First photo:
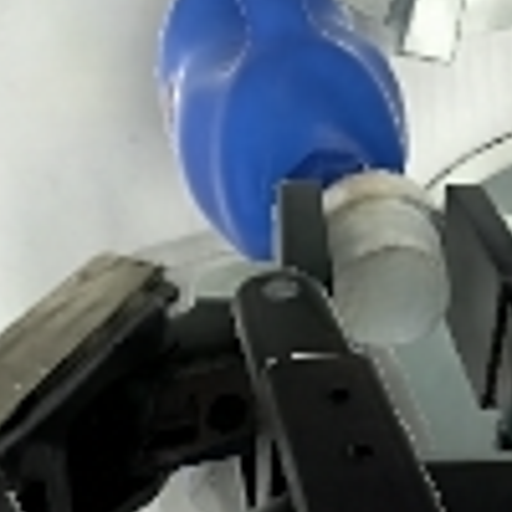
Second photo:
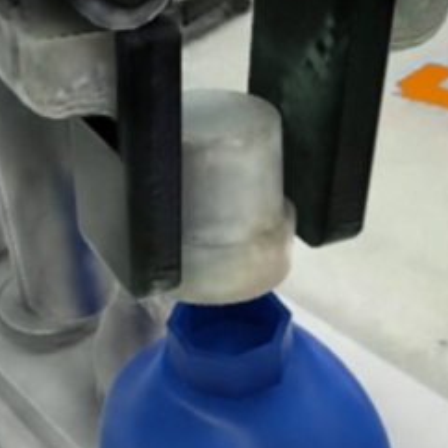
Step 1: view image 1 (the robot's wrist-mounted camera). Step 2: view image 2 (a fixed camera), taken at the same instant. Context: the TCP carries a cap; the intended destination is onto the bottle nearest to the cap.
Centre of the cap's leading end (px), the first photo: [373, 234]
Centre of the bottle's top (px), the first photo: [338, 210]
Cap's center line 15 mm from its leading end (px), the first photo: [384, 273]
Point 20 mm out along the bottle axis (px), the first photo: [364, 252]
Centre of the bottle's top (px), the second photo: [228, 317]
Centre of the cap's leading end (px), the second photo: [207, 258]
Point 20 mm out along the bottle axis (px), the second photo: [220, 215]
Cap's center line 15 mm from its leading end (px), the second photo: [210, 168]
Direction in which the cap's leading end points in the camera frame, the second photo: [0.02, 0.89, 0.46]
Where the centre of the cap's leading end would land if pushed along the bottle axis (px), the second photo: [213, 327]
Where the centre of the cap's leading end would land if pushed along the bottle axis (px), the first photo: [354, 206]
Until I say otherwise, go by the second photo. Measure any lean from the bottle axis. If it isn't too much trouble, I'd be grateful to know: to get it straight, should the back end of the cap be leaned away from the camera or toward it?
Toward
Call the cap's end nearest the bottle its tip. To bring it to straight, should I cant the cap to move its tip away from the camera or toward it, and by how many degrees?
Tip away from the camera, 6.1°
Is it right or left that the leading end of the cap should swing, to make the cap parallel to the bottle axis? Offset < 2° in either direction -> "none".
Right
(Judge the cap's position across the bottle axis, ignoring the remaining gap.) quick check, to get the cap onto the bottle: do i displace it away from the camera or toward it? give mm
away from the camera, 2.1 mm
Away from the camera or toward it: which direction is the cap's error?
Toward the camera.
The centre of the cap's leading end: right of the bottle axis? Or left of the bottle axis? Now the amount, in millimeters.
2.5 mm left
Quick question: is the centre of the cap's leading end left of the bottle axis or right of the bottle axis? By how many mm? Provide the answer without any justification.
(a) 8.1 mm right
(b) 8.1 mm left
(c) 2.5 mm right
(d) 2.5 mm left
d
